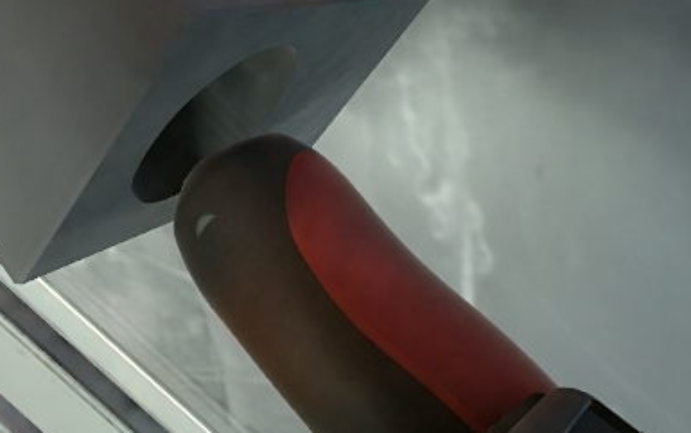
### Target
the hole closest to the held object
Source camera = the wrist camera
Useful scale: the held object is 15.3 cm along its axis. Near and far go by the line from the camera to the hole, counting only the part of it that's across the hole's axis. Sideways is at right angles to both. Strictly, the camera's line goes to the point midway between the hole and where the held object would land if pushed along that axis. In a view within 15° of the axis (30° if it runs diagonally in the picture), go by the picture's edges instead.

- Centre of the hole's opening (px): x=217, y=127
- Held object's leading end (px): x=209, y=165
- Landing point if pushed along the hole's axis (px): x=194, y=148
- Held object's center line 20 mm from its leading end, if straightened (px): x=338, y=307
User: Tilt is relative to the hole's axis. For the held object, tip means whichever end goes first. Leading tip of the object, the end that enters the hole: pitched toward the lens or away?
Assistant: Toward the lens
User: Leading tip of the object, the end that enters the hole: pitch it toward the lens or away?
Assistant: Away
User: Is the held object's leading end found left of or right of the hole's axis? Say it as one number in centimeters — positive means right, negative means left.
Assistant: -0.36
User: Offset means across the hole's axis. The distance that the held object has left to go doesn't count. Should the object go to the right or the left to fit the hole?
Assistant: It should go to the right.
